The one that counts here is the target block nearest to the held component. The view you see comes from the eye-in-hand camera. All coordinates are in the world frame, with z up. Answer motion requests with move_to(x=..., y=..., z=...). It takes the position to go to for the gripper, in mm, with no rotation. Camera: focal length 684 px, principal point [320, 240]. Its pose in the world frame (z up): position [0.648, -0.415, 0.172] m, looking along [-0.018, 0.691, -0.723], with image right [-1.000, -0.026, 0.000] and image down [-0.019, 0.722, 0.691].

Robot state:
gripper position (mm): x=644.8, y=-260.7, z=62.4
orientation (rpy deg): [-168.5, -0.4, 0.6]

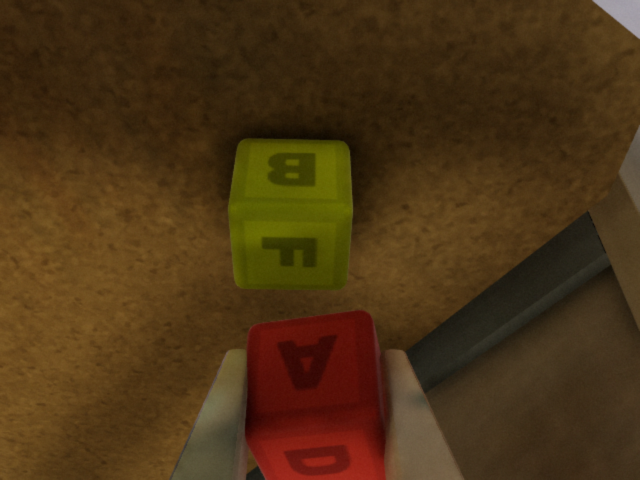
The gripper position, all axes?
x=644.8, y=-260.7, z=62.4

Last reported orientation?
[-168.5, -0.4, 0.6]

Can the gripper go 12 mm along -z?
move_to(x=644.8, y=-260.7, z=50.4)

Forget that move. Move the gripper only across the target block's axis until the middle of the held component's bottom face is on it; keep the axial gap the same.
move_to(x=653.7, y=-279.9, z=62.4)
